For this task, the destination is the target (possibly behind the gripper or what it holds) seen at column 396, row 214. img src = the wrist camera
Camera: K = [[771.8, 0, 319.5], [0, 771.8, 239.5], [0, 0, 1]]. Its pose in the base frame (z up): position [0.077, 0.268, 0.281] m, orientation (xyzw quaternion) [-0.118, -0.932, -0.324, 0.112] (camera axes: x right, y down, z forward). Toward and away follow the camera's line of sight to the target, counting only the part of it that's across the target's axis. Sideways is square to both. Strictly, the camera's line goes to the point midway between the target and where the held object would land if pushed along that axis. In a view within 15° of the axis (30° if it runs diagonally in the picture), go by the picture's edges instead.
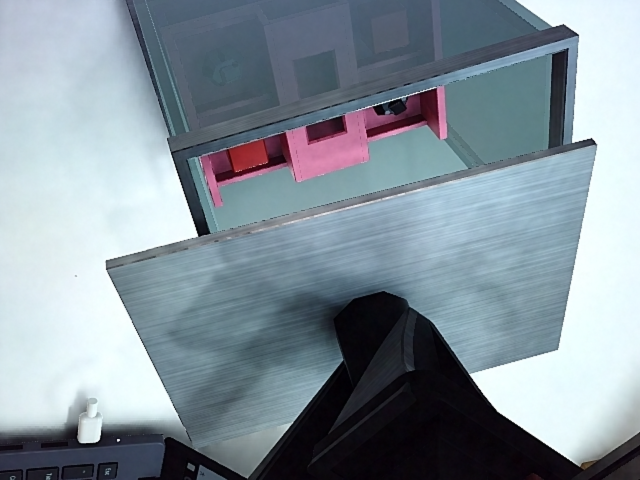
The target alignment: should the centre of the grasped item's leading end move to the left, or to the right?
right
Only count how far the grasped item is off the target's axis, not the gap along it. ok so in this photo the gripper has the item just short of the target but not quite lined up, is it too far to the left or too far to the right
too far to the left
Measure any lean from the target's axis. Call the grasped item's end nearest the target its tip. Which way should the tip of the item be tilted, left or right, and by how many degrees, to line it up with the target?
Left, 7 degrees
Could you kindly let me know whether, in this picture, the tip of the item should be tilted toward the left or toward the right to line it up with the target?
The tip should be tilted toward the left.
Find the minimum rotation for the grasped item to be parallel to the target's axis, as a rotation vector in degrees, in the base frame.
[8, -4, 0]
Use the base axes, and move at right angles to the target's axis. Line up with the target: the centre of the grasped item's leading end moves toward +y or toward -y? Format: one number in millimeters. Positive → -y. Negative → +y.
2.0
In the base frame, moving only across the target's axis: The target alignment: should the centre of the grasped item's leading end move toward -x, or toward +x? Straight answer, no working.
-x
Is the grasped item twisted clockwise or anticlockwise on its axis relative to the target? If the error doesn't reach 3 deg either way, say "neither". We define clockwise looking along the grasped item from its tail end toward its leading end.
neither
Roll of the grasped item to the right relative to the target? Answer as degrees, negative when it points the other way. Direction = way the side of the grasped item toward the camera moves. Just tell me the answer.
0
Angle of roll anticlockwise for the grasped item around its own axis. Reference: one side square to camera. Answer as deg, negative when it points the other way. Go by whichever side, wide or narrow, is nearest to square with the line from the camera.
-8
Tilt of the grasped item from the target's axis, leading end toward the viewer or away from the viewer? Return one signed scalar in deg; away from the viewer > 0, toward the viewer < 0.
-6
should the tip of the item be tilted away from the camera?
yes
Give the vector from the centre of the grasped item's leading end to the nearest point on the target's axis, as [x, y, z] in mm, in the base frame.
[-19.8, -2.0, 0.0]
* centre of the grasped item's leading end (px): (359, 285)
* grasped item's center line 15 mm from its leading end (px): (374, 327)
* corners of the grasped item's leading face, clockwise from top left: (143, 247), (544, 146), (523, 314), (208, 398)
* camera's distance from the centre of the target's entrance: 23.3 cm
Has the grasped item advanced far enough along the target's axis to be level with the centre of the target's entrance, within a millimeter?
no
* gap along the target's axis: 22.2 mm
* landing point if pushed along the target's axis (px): (335, 239)
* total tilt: 9 deg
